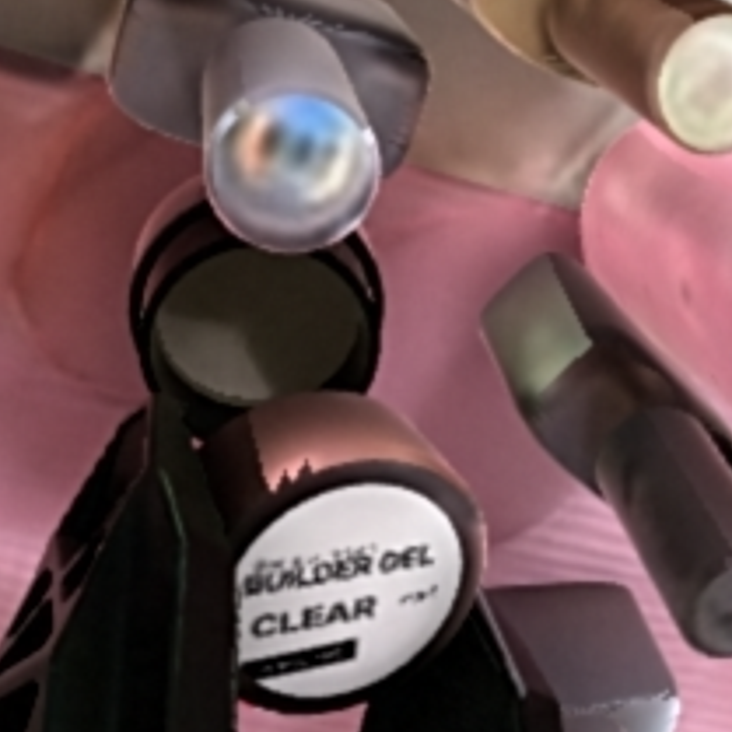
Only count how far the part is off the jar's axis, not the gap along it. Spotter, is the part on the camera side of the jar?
No
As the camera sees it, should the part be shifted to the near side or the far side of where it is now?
the near side
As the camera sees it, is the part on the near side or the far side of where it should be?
the far side
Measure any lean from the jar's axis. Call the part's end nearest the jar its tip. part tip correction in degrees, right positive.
15
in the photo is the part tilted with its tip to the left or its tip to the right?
left
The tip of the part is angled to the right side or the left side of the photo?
It is angled to the left side.
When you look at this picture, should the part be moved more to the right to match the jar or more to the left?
left
